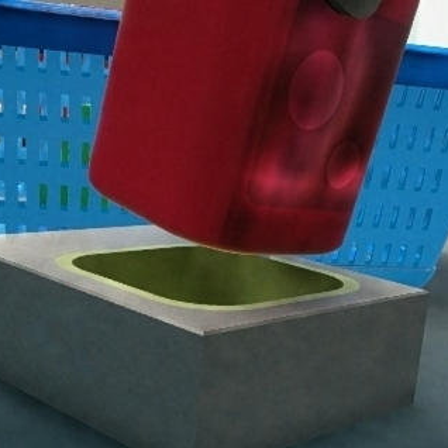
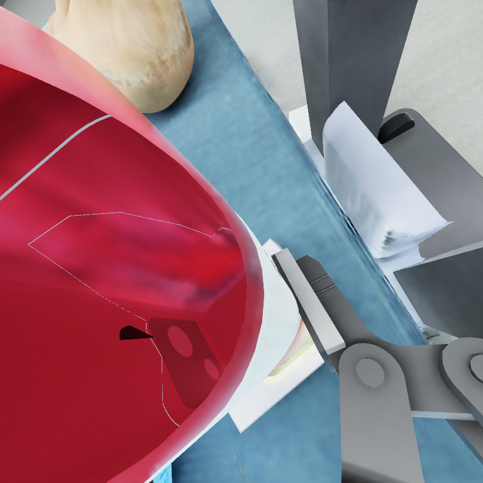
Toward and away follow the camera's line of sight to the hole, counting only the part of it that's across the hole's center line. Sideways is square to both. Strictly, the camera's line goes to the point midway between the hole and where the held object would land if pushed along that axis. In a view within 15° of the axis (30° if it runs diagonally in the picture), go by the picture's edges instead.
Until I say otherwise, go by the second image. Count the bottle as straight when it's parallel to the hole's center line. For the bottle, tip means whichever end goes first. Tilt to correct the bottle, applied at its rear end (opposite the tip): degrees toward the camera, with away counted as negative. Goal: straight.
-8°
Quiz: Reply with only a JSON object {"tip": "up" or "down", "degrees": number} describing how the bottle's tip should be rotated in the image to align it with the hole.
{"tip": "up", "degrees": 7}
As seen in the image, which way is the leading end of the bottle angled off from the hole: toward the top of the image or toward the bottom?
bottom
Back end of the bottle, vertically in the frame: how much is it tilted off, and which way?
7°, up
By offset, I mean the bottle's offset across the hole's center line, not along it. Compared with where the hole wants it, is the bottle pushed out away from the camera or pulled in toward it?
Pushed out
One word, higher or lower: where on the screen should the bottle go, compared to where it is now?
lower
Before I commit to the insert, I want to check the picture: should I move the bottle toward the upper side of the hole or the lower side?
Move it toward the lower side in the picture.
